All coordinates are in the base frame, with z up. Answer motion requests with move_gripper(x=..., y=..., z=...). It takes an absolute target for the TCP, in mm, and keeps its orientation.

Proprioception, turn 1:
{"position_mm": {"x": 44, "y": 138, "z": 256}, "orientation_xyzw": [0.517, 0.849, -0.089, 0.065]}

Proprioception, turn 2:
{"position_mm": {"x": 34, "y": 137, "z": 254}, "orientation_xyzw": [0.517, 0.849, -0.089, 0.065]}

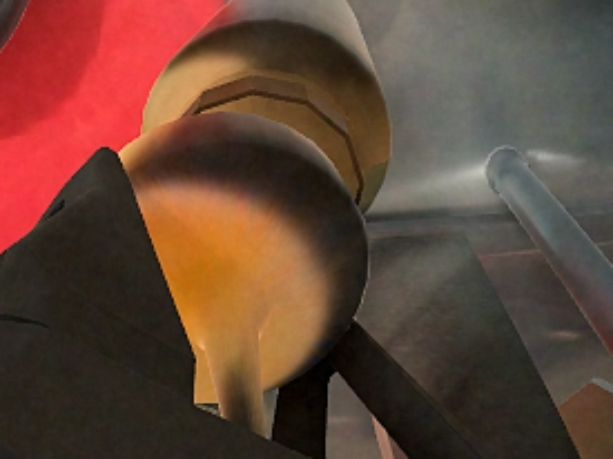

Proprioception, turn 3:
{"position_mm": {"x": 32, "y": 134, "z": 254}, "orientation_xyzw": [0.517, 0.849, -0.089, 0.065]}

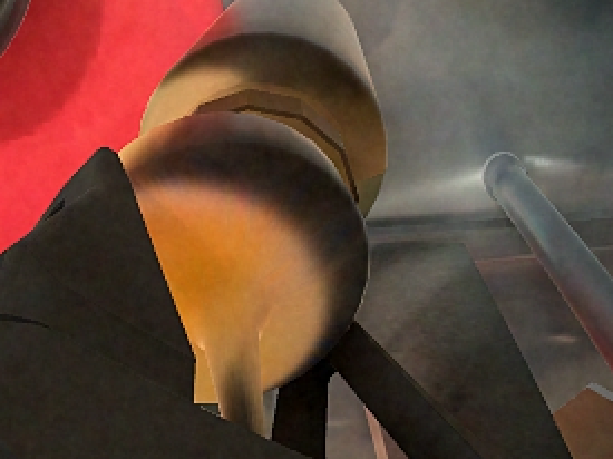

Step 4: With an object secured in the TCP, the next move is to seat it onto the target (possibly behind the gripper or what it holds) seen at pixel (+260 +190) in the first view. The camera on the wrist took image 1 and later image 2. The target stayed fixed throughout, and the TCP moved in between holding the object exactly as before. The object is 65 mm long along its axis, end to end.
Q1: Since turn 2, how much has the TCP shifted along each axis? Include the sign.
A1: {"x": -2, "y": -3, "z": 0}
